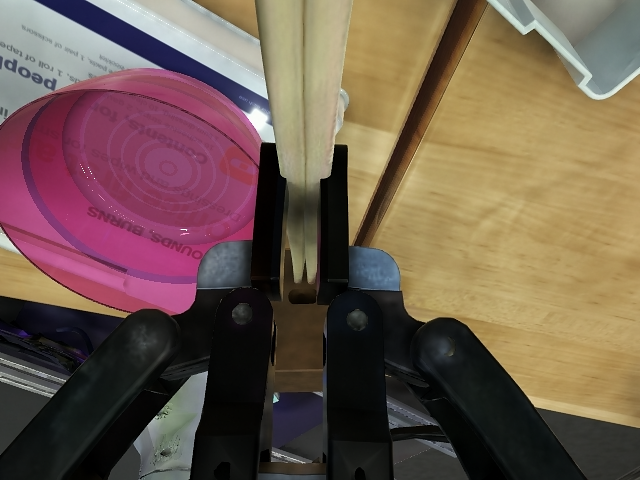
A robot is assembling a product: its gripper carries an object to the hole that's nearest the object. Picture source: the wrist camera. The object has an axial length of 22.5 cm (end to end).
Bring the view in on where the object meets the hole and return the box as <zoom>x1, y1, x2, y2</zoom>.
<zoom>230, 230, 350, 350</zoom>
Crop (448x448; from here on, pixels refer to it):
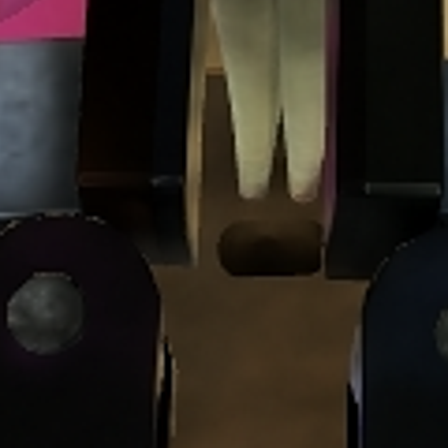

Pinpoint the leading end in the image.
(278,191)

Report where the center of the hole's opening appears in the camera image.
(273,247)

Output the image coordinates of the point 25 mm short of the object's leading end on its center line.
(279,151)

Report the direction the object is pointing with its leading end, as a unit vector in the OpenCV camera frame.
[-0.03, 0.28, 0.96]

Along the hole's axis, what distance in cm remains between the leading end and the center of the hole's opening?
0.16 cm

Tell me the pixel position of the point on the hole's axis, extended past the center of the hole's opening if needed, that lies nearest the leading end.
(272,242)

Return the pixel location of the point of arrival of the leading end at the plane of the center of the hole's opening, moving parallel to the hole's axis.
(279,196)

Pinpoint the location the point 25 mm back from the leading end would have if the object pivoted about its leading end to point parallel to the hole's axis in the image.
(264,96)

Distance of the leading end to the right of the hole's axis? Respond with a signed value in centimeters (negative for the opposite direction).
0.19

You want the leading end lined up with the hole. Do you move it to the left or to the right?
left

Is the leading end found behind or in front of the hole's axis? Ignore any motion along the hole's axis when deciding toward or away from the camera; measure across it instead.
behind

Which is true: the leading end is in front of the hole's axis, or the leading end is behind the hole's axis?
behind

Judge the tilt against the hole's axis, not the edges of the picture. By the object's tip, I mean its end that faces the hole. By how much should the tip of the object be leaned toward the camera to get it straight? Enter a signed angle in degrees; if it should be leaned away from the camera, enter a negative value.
18°

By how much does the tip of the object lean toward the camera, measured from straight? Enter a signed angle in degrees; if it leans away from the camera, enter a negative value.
-18°

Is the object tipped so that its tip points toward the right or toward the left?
Its tip points toward the left.

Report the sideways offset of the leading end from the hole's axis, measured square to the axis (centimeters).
0.78
